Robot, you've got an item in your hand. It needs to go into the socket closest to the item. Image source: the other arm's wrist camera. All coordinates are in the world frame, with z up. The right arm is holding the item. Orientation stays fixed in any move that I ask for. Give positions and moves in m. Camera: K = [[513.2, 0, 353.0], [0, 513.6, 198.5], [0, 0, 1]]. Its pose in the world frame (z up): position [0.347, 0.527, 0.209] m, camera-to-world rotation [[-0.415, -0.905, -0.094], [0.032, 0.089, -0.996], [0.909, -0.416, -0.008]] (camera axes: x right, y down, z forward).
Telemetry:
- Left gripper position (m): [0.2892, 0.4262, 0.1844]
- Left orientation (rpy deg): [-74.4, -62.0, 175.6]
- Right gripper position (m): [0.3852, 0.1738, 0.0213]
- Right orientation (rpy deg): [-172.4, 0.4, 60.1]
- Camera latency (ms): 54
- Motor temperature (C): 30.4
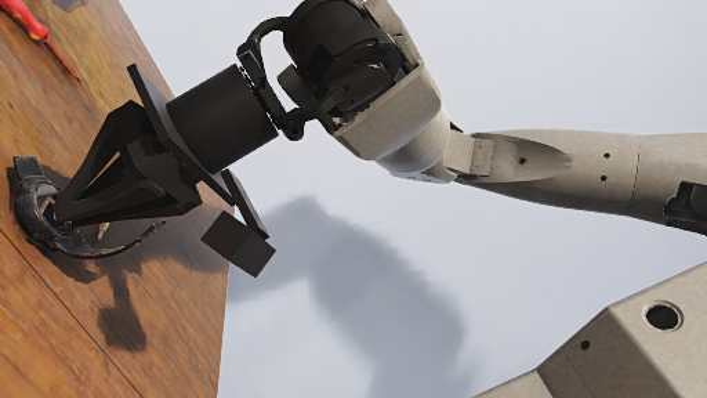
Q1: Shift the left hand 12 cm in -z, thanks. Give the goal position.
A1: [0.2892, 0.4262, 0.0644]
